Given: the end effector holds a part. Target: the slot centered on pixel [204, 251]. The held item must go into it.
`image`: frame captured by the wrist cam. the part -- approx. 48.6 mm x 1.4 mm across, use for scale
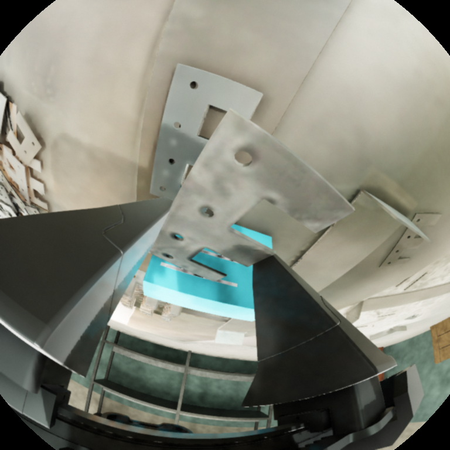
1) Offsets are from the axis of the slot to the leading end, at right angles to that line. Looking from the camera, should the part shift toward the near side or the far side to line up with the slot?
Far side

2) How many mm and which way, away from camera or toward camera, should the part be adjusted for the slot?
25 mm away from the camera.

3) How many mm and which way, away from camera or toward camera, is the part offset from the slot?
25 mm toward the camera.

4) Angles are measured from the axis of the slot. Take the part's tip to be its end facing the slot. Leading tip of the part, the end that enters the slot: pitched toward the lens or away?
Away

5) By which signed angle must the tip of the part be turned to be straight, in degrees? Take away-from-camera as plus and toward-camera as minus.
-5°

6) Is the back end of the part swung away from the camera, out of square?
No

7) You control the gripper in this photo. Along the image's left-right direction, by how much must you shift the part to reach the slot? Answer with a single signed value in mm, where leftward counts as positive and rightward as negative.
-9 mm

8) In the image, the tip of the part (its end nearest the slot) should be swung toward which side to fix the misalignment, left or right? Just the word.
right

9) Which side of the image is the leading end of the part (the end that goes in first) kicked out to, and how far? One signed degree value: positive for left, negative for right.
11°

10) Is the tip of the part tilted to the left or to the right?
The tip is tilted to the left.

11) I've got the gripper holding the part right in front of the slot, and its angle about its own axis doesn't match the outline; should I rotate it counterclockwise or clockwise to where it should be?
Rotate it 3° counterclockwise.
